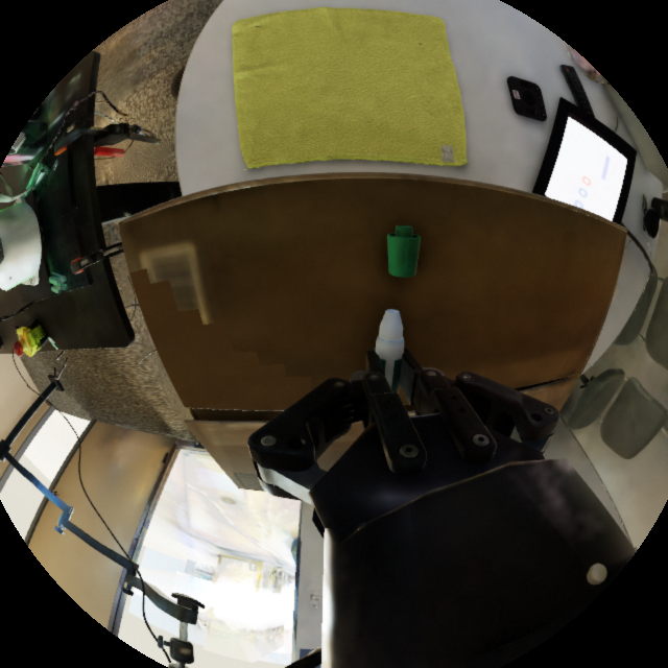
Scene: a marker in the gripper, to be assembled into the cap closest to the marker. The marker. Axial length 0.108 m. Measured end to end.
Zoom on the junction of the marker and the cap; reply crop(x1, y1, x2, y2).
crop(330, 240, 470, 380)
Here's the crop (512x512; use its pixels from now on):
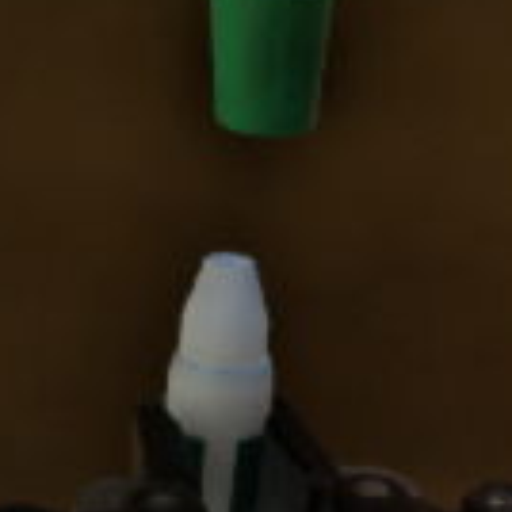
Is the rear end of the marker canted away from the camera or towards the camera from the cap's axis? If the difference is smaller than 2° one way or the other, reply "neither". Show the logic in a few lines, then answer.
Leading end at [229, 260]
30 mm back along its center line: [216, 426]
If it were straight, that would be at [216, 413]
The difference has a component of 15.6 px towards the camera
At about 3.22 px/mm, that's 15.6 / 3.22 = 4.8 mm
Its rear end leans asin(4.8 / 30) = 9° that way, so its leading end points away from the camera
Answer: Towards
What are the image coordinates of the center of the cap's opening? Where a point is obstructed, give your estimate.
[264, 121]
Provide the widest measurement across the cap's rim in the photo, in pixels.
89 px
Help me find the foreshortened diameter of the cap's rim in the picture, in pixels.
25 px
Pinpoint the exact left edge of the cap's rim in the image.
[220, 117]
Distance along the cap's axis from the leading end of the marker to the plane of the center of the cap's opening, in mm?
21.1 mm
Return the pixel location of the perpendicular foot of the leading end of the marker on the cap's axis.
[256, 239]
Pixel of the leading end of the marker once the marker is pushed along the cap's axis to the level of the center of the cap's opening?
[237, 136]
